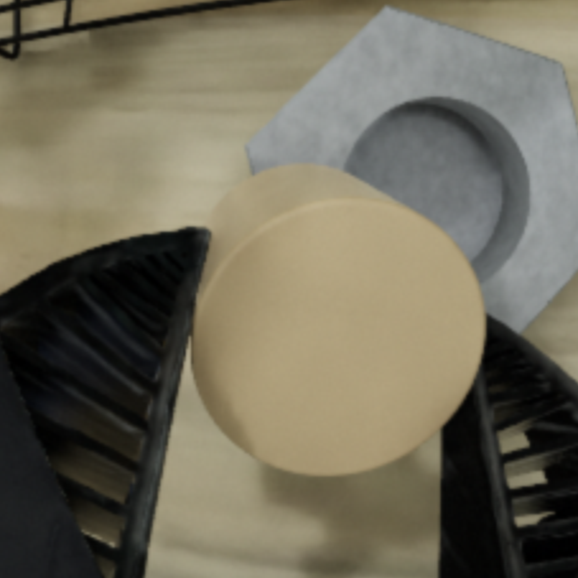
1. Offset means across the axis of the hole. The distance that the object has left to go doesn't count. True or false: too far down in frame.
True

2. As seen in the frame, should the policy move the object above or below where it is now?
Above

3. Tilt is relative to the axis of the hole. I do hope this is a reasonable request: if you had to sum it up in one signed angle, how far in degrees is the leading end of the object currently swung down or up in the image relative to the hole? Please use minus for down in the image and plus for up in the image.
+5°

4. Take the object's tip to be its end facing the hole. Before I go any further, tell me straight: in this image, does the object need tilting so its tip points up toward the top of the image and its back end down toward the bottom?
No

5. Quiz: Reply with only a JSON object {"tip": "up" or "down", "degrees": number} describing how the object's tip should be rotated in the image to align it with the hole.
{"tip": "down", "degrees": 5}

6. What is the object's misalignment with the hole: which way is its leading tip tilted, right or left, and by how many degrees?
Left, 4 degrees

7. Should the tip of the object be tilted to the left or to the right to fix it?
The tip should be tilted to the right.

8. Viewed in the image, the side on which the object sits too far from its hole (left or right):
Left
